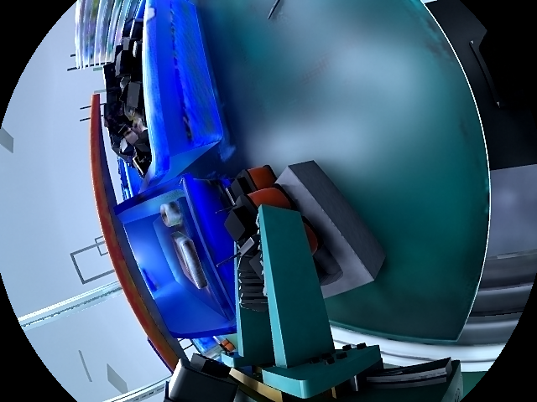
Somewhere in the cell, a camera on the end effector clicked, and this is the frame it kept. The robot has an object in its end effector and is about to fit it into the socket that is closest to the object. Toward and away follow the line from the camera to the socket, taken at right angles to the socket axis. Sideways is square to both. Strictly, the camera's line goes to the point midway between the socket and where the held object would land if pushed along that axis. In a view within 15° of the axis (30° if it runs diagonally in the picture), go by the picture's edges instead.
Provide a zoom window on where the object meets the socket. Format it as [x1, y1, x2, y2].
[150, 100, 400, 350]
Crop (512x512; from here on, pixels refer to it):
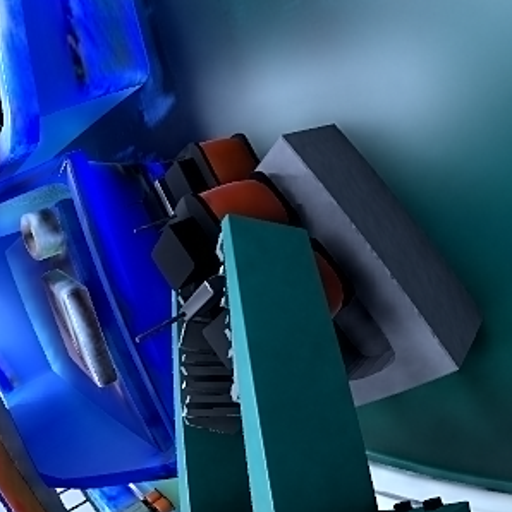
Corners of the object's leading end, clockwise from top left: (258, 164), (361, 295), (307, 329), (222, 214)
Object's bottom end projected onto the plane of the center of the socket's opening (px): (293, 246)
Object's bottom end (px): (284, 251)
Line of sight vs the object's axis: 45 degrees
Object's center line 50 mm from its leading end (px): (163, 319)
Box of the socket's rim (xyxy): [265, 236, 393, 380]
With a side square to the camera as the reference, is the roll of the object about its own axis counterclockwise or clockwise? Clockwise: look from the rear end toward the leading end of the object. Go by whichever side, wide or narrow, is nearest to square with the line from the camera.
Counterclockwise
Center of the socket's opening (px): (326, 313)
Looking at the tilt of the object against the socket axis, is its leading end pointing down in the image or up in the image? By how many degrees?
Up, 1 degree
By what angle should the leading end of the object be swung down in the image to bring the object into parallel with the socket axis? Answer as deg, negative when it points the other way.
1
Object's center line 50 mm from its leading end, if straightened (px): (162, 317)
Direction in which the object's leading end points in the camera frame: [0.69, -0.28, 0.67]
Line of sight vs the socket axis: 46 degrees
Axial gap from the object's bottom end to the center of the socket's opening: 5 mm
